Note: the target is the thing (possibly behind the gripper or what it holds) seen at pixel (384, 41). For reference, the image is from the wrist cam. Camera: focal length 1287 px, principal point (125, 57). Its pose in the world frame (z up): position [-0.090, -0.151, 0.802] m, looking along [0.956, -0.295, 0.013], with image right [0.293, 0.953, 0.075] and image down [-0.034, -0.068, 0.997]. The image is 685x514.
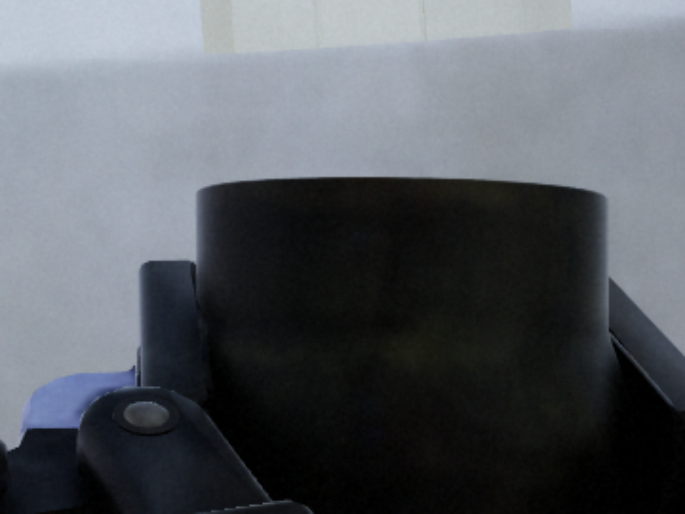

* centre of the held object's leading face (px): (396, 193)
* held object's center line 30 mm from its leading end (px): (400, 460)
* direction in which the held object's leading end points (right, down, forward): [0.02, -0.98, 0.18]
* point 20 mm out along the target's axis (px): (397, 213)
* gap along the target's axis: 17.9 mm
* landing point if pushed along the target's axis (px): (384, 40)
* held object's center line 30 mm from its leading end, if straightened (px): (414, 448)
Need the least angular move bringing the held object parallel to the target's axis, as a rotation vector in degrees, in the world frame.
[-2, 12, 0]
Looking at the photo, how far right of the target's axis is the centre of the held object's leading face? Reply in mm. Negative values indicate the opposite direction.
0.0
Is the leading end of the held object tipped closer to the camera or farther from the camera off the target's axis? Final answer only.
farther
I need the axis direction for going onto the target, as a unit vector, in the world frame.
[0.00, 0.00, -1.00]
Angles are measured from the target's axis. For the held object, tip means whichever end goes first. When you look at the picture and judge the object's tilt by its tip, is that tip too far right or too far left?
The tip is too far right.
